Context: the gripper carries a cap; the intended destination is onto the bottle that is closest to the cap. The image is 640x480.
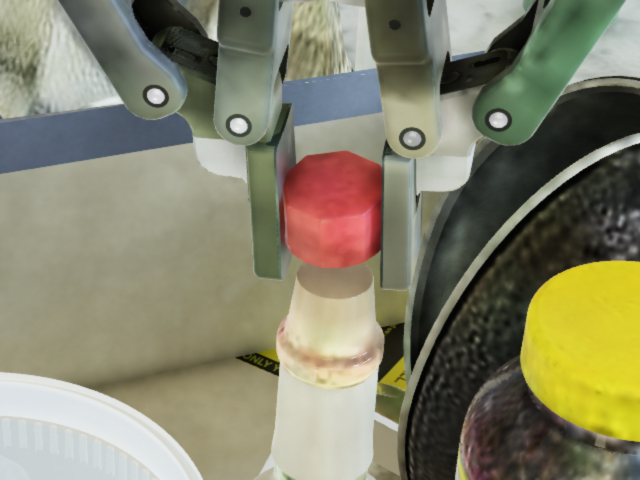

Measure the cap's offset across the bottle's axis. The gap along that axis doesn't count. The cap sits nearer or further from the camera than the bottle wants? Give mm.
Nearer, 2.3 mm.

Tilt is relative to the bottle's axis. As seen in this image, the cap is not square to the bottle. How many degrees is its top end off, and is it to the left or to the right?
4 degrees, to the left

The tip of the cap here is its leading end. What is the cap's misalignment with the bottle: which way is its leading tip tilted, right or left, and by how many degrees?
Right, 4 degrees

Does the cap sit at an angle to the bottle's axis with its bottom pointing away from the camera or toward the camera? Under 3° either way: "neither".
away

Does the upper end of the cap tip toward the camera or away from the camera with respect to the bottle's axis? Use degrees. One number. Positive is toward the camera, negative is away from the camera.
7
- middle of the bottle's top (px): (335, 276)
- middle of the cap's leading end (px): (335, 232)
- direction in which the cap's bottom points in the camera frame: [0.03, 0.75, 0.66]
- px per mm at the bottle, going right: 4.2
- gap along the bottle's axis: 14.1 mm
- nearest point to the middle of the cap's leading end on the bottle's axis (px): (338, 226)
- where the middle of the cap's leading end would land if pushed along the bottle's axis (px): (332, 281)
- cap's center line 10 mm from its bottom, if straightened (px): (338, 196)
